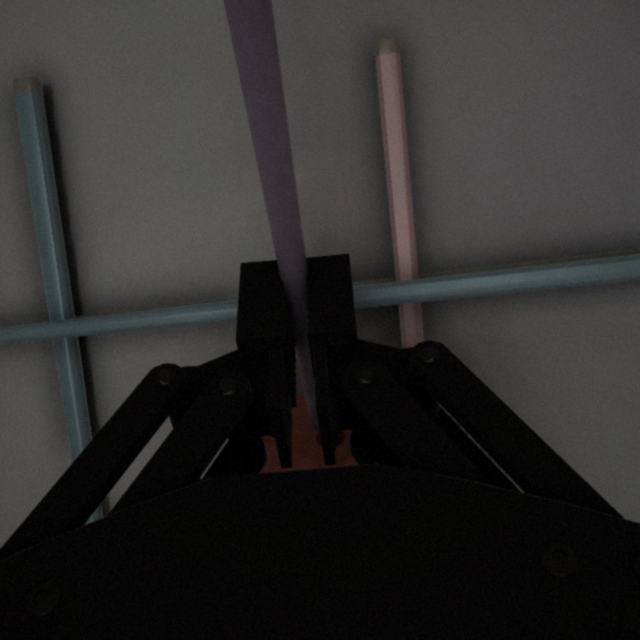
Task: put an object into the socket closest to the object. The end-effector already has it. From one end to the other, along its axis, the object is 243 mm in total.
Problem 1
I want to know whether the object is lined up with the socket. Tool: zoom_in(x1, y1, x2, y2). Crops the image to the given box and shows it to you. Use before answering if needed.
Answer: zoom_in(270, 310, 420, 460)
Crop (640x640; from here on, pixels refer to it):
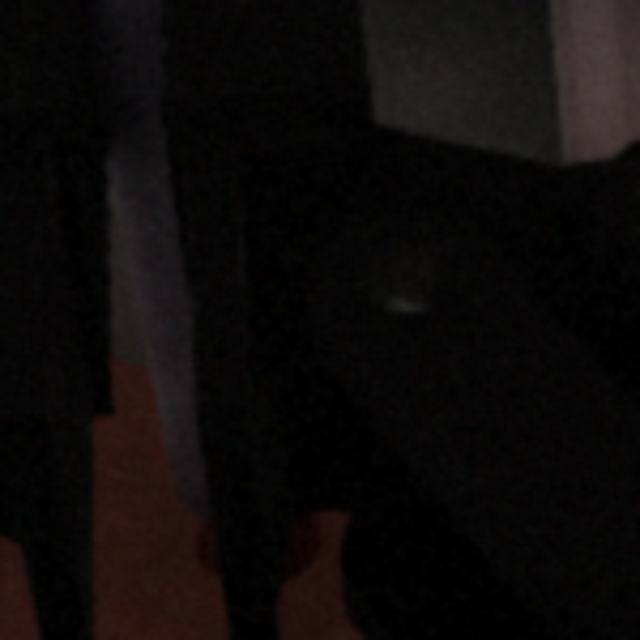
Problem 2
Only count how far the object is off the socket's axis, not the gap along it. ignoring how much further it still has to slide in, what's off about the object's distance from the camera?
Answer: it's too far
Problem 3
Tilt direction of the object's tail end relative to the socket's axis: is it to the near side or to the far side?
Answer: near side
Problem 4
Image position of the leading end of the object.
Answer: (212, 499)
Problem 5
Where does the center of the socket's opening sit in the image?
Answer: (258, 540)
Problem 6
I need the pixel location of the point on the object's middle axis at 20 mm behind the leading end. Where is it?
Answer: (174, 275)
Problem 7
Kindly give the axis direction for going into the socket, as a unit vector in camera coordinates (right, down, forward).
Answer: [0.11, 0.79, 0.61]
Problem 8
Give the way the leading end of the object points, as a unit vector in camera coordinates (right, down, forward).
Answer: [0.09, 0.64, 0.76]
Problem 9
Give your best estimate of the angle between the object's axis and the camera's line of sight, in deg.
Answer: 32°
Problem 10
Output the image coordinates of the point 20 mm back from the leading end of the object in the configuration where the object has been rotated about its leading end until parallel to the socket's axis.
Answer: (167, 210)
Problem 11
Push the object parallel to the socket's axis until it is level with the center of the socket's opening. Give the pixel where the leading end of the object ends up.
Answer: (215, 519)
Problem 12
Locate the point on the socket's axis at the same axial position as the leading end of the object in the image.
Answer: (255, 520)
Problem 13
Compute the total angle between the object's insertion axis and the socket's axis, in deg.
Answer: 12°
